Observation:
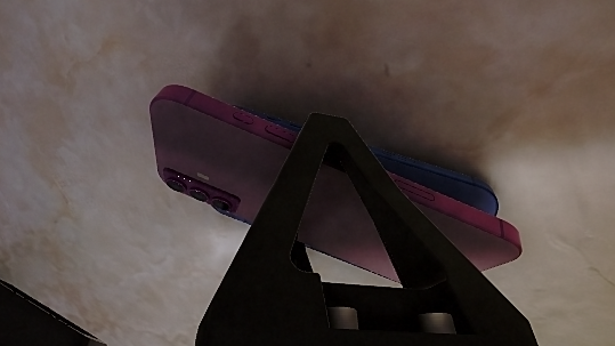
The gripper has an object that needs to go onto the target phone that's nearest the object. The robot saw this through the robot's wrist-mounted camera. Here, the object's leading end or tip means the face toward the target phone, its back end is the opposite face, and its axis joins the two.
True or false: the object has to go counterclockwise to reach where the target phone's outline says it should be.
True.
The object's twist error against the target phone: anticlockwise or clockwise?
The twist error is clockwise.
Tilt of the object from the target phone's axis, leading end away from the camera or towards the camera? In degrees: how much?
Towards, 24°
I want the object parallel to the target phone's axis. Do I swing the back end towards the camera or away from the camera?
Towards
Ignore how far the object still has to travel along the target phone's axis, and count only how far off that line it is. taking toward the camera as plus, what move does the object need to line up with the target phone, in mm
-18.2 mm
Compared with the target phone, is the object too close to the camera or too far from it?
Too close
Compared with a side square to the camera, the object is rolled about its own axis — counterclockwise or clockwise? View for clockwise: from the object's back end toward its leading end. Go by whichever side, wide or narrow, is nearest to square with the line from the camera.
Clockwise
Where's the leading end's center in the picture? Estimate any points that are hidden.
[317, 196]
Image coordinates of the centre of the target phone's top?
[328, 202]
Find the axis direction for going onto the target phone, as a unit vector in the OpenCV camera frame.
[0.32, -0.37, 0.87]
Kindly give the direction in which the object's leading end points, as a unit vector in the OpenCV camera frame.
[0.29, -0.73, 0.62]
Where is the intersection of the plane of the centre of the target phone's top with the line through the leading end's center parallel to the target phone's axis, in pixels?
[329, 171]
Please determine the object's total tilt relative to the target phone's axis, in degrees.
25°
